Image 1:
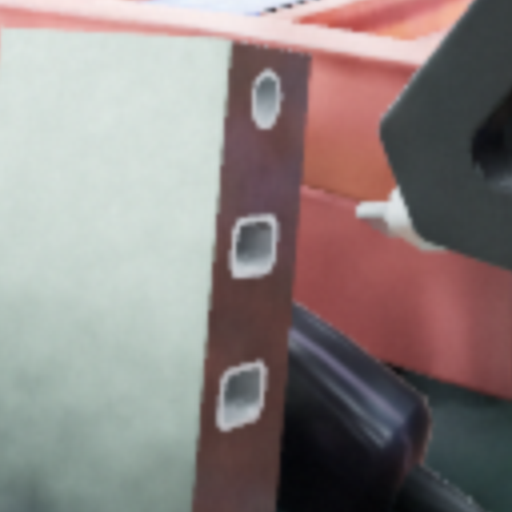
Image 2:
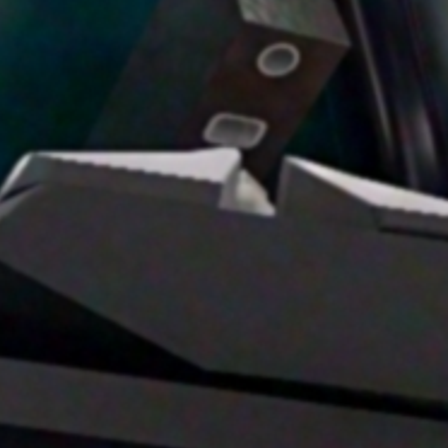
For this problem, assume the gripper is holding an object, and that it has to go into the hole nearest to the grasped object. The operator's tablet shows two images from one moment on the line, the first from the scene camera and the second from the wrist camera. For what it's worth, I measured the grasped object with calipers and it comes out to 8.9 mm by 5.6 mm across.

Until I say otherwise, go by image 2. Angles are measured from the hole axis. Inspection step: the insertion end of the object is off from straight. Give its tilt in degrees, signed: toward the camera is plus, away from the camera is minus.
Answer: -18°

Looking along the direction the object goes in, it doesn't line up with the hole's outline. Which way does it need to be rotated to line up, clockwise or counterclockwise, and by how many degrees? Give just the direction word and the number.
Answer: counterclockwise 25

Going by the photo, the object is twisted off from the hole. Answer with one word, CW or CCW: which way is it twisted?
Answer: CW

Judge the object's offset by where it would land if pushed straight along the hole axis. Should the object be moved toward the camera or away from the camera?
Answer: away from the camera

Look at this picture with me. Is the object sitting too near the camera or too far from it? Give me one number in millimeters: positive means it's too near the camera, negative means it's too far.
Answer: +6.3 mm

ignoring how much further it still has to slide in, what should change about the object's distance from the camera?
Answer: make it farther

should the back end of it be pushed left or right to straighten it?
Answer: right

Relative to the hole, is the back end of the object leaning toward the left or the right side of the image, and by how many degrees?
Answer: Toward the left side, 10 degrees
